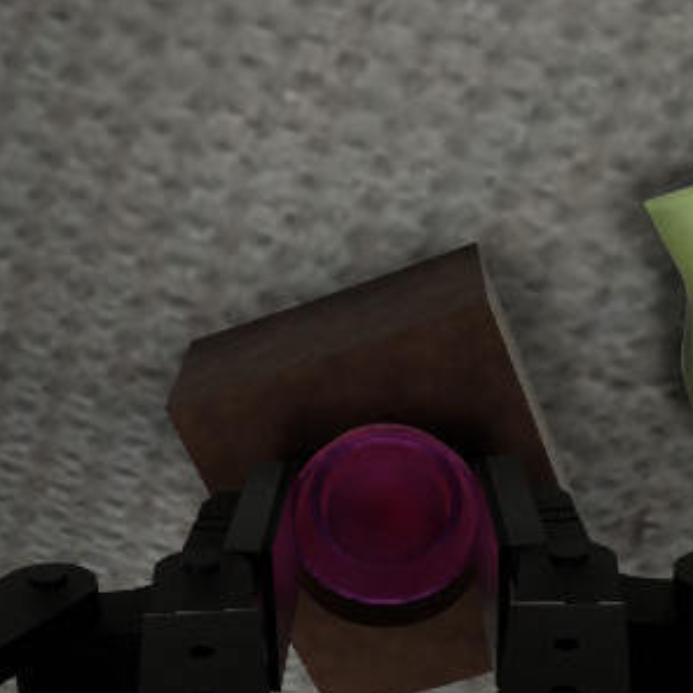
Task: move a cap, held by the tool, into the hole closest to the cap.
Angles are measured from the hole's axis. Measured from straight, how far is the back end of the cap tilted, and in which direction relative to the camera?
9°, toward the camera

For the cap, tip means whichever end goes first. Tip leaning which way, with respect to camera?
Away from the camera.

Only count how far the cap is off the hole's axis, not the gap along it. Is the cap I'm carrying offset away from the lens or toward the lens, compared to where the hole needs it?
It's offset toward the lens.
